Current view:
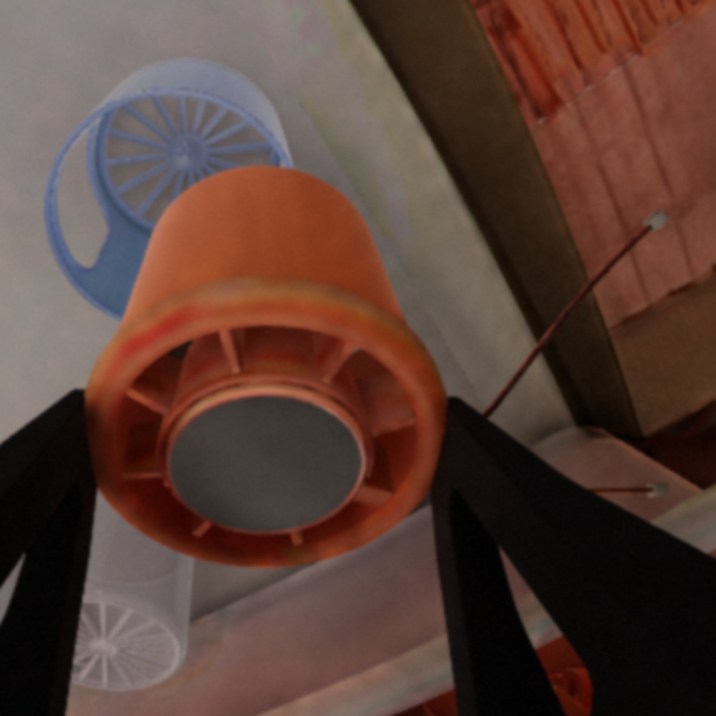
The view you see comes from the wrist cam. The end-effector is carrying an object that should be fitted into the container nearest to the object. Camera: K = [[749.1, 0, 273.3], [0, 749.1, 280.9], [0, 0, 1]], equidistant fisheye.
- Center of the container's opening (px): (171, 218)
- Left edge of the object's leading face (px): (146, 263)
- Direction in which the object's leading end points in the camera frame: [-0.02, -0.51, 0.86]
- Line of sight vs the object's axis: 30°
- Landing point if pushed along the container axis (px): (261, 264)

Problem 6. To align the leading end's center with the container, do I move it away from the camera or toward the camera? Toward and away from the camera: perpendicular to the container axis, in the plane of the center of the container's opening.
Toward

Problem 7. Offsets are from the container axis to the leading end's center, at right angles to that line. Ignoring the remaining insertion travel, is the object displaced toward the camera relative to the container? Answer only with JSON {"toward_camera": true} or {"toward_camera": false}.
{"toward_camera": false}

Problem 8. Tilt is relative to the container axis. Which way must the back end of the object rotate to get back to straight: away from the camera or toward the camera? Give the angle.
Toward the camera, 6°

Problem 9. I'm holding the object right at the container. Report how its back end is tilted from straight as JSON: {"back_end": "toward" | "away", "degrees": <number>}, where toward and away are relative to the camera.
{"back_end": "away", "degrees": 6}

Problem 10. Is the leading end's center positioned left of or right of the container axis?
Right
